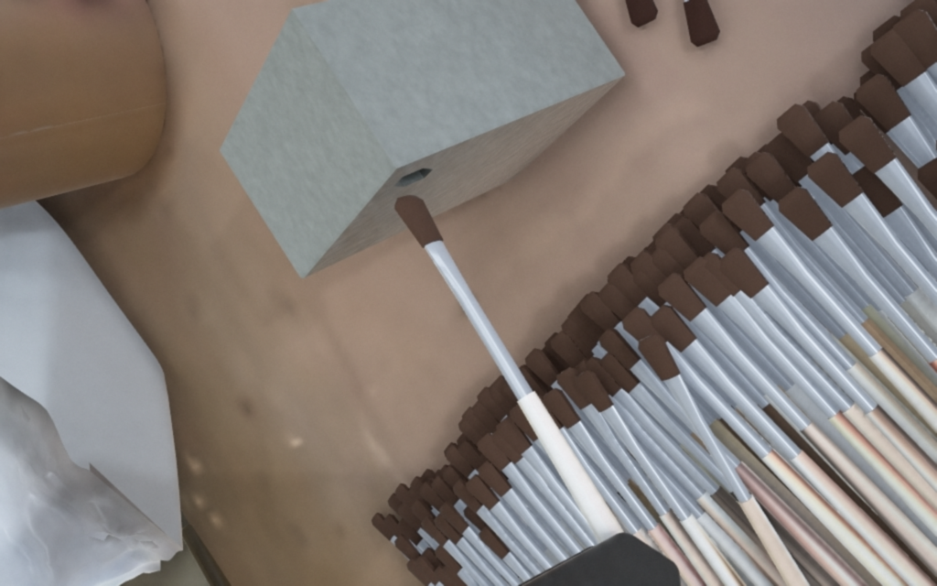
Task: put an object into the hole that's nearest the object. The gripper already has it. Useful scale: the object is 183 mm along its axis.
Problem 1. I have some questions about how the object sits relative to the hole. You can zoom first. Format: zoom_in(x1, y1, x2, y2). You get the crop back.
zoom_in(280, 110, 520, 350)
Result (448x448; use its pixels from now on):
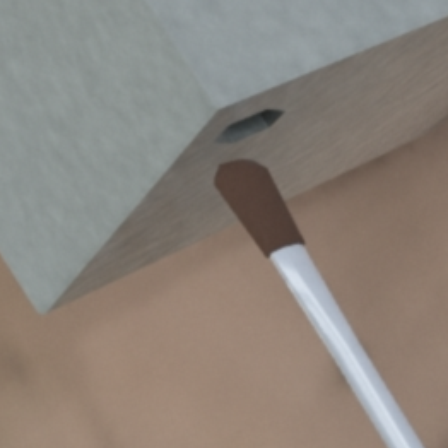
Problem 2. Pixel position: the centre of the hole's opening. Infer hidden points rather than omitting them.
(249, 126)
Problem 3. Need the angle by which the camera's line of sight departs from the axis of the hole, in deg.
77°
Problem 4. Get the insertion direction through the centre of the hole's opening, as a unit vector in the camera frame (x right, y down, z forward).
[-0.55, -0.83, 0.07]
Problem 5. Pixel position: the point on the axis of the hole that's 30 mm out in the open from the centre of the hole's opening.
(412, 374)
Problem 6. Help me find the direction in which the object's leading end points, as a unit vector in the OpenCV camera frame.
[-0.51, -0.84, 0.20]
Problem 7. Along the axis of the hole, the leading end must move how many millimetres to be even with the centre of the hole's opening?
4 mm
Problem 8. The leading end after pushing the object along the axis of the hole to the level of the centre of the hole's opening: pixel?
(209, 126)
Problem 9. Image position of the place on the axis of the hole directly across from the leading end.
(272, 161)
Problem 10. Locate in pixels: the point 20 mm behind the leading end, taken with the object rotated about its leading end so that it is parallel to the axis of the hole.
(348, 339)
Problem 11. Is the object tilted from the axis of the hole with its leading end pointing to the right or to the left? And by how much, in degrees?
Right, 2°
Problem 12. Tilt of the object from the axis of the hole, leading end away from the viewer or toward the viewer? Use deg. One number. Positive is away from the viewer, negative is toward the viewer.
7
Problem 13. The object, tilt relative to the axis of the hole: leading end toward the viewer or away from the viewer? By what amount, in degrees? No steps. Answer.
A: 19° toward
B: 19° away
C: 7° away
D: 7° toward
C
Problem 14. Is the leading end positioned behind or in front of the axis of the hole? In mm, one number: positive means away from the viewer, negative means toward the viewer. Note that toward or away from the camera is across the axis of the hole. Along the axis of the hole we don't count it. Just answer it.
-9
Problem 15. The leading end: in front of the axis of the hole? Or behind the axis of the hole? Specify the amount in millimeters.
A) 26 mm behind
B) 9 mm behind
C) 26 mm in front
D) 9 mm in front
D
